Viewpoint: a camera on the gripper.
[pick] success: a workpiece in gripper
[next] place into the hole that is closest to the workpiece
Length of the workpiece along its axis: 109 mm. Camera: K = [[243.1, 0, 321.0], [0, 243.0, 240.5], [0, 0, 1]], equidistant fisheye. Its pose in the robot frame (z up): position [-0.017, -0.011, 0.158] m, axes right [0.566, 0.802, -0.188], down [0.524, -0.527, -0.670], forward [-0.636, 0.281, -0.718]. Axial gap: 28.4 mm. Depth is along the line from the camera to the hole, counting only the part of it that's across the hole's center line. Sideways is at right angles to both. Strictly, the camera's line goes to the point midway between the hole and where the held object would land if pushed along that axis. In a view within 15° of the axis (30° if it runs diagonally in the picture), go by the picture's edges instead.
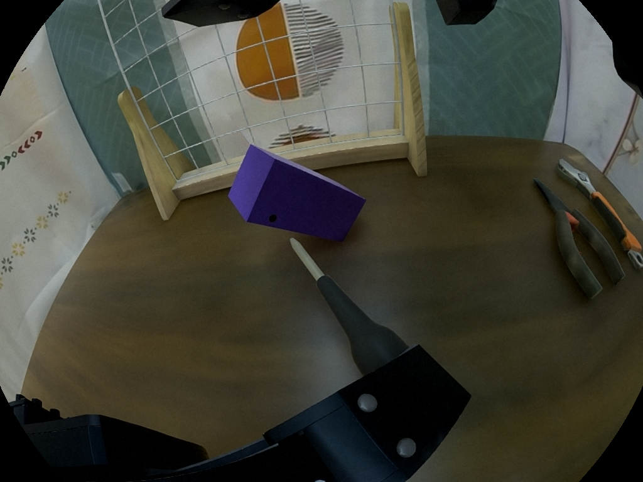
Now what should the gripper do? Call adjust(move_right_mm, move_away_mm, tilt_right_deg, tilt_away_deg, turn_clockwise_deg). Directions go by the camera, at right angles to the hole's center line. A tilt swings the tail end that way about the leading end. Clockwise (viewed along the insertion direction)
adjust(0.3, 2.2, 4, 1, 0)

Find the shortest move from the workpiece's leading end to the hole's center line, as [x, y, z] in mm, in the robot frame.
[0.0, 0.8, -2.1]

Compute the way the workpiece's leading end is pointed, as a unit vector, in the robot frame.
[-1.00, 0.08, 0.00]

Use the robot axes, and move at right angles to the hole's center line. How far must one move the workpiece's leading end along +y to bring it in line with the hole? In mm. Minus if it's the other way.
0.8

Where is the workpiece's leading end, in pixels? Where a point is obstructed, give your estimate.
[291, 239]

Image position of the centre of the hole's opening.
[272, 218]

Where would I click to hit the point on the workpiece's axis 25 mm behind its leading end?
[312, 267]

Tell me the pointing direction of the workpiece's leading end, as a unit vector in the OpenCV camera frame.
[-0.50, -0.56, 0.66]

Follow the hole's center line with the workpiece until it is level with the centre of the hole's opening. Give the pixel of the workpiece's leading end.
[270, 216]

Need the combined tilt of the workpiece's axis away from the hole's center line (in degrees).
5
